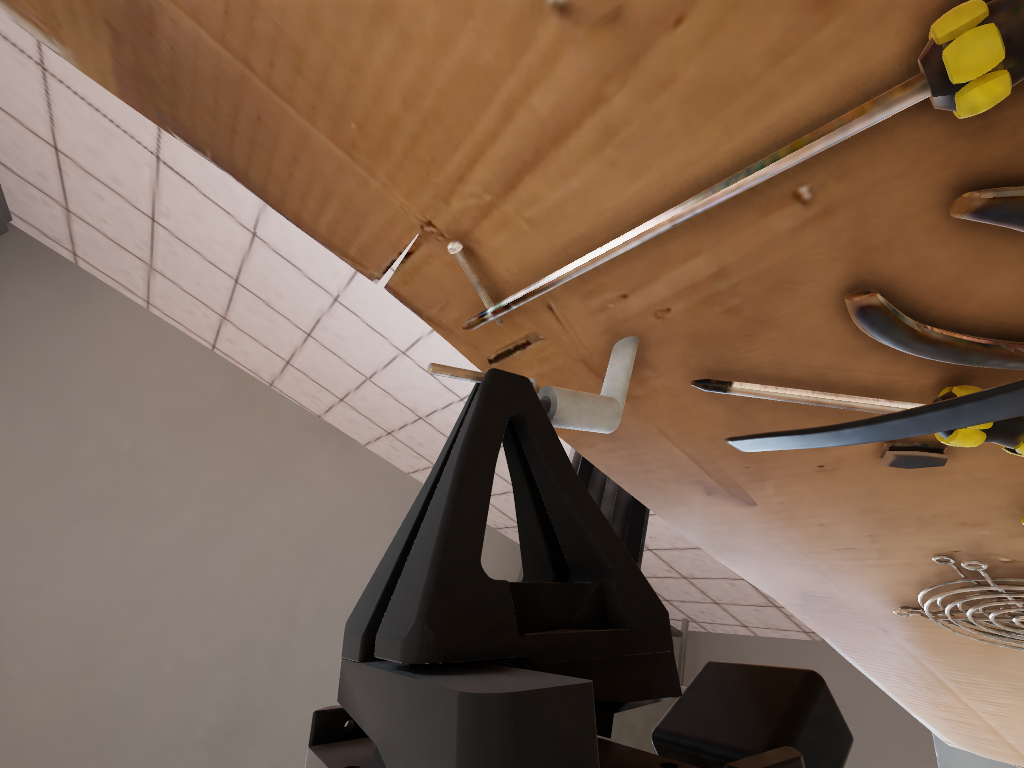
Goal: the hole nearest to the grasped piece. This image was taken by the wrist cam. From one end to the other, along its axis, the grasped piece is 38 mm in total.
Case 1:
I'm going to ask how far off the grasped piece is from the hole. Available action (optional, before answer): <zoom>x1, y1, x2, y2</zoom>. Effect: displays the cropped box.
<zoom>480, 320, 620, 460</zoom>
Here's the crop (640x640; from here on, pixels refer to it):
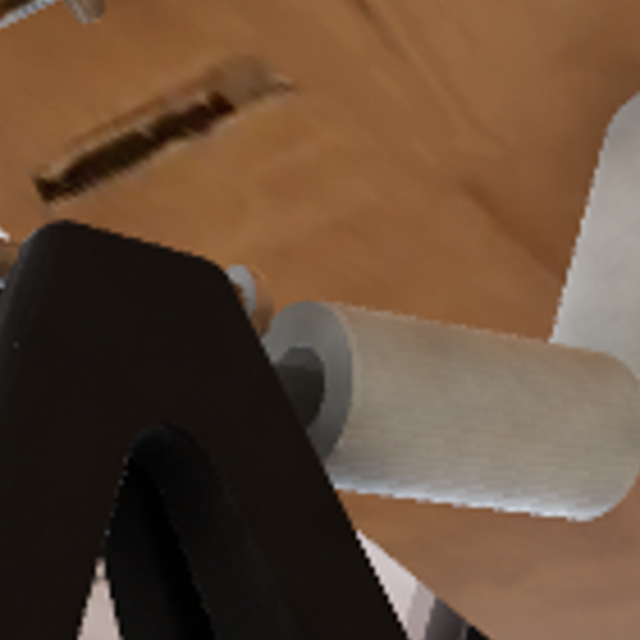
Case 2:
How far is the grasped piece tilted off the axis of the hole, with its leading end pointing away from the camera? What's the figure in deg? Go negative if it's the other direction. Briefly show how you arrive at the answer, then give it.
If it were straight, the grasped piece would be seen about 55° from end-on
It's seen about 55° from end-on
Its back end leans 55 - 55 = 0°
Answer: 0
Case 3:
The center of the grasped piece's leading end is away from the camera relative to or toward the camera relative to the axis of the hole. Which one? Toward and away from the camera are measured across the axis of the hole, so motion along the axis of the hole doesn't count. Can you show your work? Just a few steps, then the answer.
Leading end at (263, 312), hole at (296, 390)
Gap along the axis ≈ 1.9 mm
Pushed straight in, it lands at (285, 315)
Its miss has a component of 23.3 px away from the camera
Scale that way ≈ 8.33 px/mm
Offset = 23.3 / 8.33 = 2.8 mm
Answer: Away
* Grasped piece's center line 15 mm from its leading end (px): (81, 279)
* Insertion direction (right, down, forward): [0.84, 0.15, 0.53]
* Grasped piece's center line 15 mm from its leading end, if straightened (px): (82, 280)
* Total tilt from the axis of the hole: 0°
